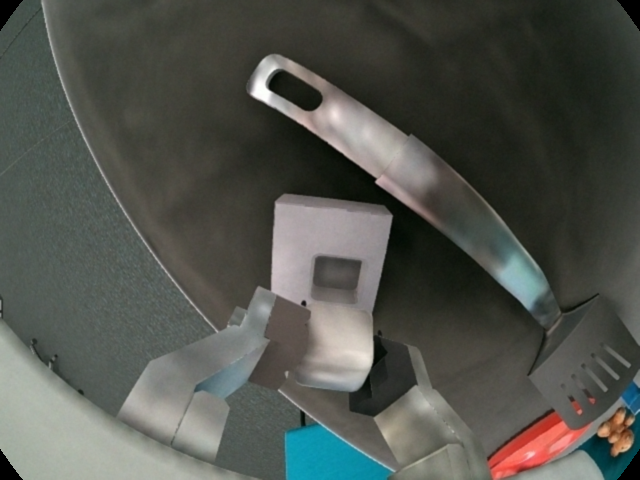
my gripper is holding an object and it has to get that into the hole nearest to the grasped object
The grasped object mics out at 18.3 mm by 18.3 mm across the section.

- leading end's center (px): [335, 322]
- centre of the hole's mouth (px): [337, 281]
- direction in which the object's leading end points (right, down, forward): [0.12, -0.55, 0.82]
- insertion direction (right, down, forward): [0.06, -0.33, 0.94]
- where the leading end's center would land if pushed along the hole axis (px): [336, 280]
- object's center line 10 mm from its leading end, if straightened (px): [335, 345]
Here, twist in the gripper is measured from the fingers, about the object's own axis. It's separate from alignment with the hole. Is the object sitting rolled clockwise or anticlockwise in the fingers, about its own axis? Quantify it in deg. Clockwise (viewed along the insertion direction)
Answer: 21° anticlockwise
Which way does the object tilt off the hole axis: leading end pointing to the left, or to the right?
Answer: right
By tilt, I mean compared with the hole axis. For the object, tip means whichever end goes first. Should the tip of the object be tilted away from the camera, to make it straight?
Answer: Yes
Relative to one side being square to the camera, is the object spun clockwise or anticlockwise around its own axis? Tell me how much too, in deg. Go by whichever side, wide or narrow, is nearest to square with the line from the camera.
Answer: 3° clockwise
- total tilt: 15°
